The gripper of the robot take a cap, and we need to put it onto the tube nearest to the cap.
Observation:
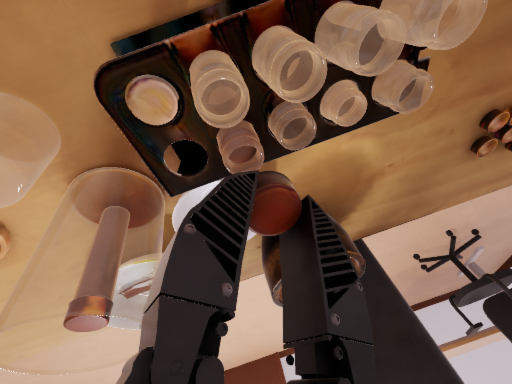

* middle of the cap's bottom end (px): [266, 197]
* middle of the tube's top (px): [245, 161]
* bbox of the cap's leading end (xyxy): [237, 170, 294, 221]
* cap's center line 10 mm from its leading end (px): [270, 206]
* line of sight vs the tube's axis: 35°
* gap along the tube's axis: 35.7 mm
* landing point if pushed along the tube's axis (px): [251, 160]
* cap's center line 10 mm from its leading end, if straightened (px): [271, 210]
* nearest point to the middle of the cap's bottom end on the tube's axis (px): [258, 197]
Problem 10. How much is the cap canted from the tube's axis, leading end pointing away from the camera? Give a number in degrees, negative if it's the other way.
+15
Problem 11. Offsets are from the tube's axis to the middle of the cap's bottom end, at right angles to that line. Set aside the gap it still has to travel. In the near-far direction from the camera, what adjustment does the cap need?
Move it nearer the camera.
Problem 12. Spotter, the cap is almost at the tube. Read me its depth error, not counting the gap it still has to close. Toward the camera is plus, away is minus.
-1.7 mm
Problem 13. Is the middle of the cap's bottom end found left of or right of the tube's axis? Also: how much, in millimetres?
4.2 mm right
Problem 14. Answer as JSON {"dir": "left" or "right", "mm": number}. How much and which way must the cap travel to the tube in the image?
{"dir": "left", "mm": 4.2}
